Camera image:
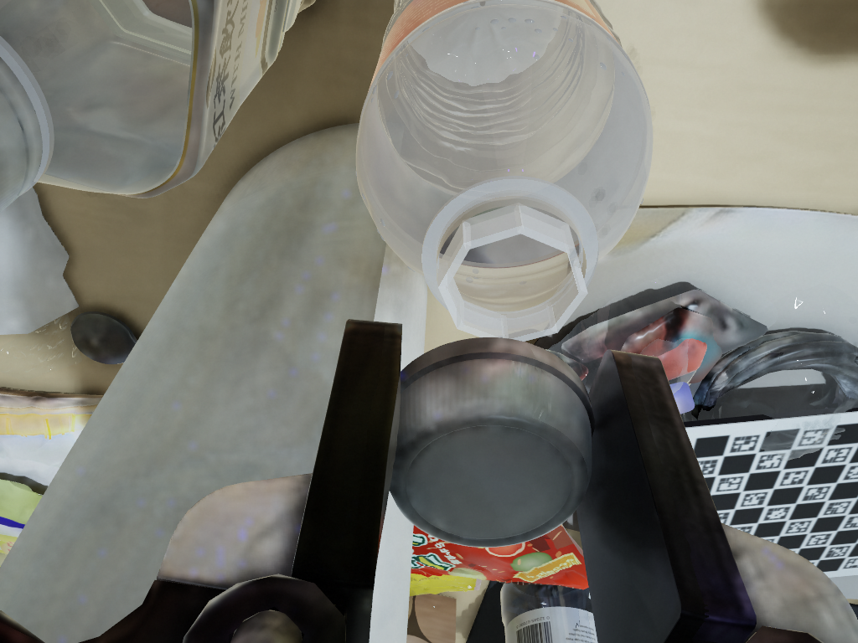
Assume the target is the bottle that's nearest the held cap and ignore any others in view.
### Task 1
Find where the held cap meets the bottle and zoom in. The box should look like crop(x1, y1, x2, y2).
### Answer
crop(290, 140, 690, 540)
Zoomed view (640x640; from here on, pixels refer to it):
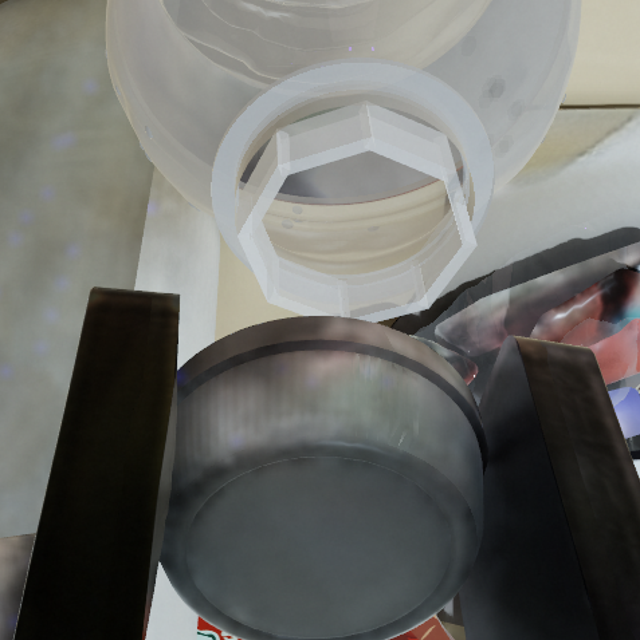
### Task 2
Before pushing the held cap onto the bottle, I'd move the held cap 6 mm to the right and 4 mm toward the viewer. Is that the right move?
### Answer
Not yet. Swing the held cap's tail end 4 deg away from the viewer, pivoting on its leading end. Then make that move, and guide it straight on.
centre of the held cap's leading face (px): (312, 452)
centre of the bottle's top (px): (356, 241)
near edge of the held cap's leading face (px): (298, 315)
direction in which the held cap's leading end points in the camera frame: [0.03, -0.58, 0.82]
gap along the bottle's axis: 25 mm
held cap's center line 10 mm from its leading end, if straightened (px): (317, 547)
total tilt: 4 deg
